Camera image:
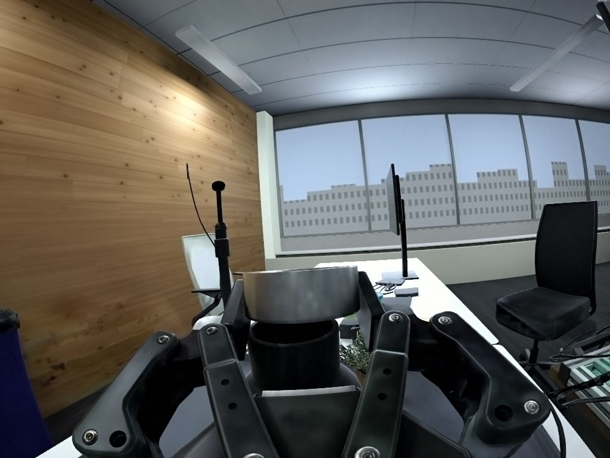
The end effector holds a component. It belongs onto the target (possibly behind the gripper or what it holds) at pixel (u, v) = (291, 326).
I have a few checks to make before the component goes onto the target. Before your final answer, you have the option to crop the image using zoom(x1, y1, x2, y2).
zoom(160, 200, 400, 440)
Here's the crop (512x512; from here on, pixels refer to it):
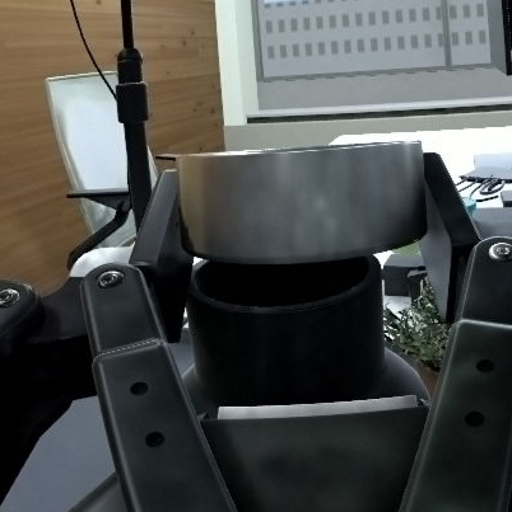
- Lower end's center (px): (305, 242)
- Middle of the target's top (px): (281, 270)
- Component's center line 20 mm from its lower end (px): (299, 157)
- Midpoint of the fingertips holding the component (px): (302, 189)
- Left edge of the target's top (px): (182, 276)
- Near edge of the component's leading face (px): (311, 264)
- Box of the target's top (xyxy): [182, 239, 382, 312]
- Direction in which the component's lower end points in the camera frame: [0.07, 0.99, -0.15]
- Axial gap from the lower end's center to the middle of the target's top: 0.87 cm
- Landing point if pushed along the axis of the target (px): (308, 277)
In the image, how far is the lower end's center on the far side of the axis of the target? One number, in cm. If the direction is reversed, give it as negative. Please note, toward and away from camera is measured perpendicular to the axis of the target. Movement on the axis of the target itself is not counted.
-0.61
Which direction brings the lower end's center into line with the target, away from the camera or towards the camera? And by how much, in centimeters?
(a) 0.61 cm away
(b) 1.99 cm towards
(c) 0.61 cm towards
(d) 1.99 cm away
a
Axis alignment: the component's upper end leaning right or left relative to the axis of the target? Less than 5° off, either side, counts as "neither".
neither
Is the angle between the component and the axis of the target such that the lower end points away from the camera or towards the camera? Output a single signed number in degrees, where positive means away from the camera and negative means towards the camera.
-10
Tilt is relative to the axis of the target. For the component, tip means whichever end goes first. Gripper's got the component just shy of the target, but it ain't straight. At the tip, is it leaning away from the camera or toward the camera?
Toward
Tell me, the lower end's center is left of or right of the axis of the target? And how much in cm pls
Right, 0.62 cm
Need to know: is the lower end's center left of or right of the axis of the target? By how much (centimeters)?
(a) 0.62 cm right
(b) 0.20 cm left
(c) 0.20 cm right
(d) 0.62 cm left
a
